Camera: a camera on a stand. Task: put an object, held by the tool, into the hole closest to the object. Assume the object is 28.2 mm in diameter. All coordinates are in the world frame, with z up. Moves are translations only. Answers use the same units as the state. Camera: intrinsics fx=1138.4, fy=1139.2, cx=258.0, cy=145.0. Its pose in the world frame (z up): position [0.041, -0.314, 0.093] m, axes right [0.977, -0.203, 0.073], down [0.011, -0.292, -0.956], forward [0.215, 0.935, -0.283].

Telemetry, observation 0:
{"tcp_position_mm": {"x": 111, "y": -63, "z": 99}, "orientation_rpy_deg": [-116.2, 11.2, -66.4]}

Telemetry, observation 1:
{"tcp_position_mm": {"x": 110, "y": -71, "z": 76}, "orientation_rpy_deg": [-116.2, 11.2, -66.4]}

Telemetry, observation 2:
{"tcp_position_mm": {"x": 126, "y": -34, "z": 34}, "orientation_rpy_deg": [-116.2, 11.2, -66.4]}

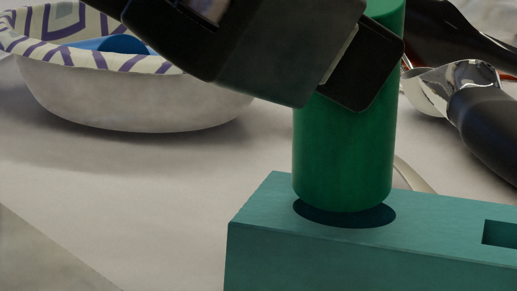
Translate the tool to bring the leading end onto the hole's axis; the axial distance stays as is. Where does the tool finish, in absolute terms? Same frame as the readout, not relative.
{"x": 127, "y": -37, "z": 34}
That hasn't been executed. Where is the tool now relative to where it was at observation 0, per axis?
{"x": 15, "y": 29, "z": -65}
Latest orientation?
[-116.2, 11.2, -66.4]
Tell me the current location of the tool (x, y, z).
{"x": 126, "y": -34, "z": 34}
